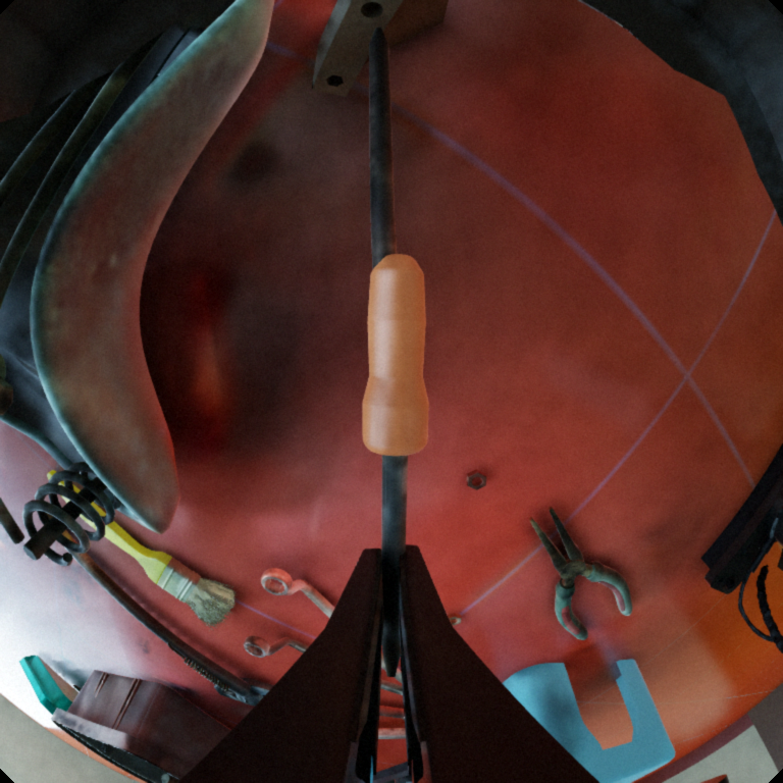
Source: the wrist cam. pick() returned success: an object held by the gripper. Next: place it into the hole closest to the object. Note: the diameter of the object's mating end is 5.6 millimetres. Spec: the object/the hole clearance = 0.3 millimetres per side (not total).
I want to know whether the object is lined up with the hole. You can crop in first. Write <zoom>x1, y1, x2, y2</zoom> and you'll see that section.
<zoom>310, 0, 450, 140</zoom>
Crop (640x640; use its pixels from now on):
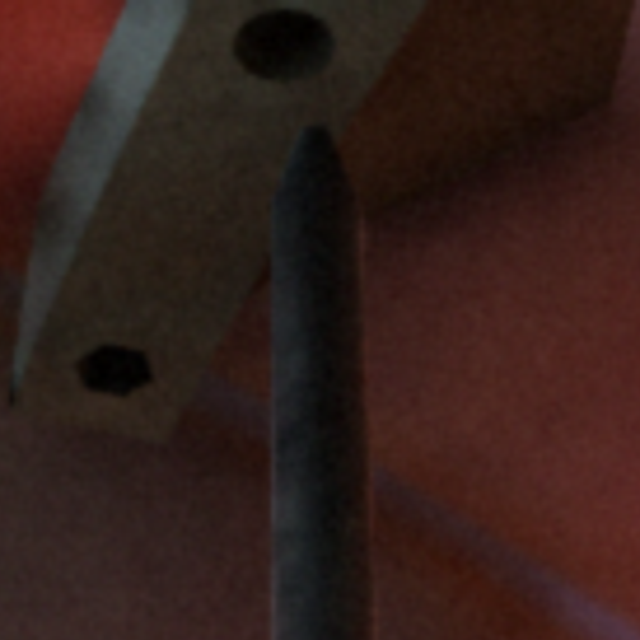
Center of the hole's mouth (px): (284, 46)
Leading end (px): (314, 134)
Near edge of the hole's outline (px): (284, 9)
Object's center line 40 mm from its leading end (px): (313, 587)
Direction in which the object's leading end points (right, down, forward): [-0.01, -0.99, -0.11]
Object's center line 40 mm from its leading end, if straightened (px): (313, 529)
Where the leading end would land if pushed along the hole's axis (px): (314, 111)
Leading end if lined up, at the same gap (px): (283, 68)
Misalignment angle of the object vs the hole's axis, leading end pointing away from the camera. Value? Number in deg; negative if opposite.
-8
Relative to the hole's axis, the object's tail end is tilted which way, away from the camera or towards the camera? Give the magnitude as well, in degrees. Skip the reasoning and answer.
Away, 8°
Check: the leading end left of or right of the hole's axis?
Right
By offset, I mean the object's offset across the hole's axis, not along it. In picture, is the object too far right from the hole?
Yes
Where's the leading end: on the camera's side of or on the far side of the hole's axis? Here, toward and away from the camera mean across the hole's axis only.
Far side
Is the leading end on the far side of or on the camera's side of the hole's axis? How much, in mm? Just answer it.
Far side, 5.7 mm
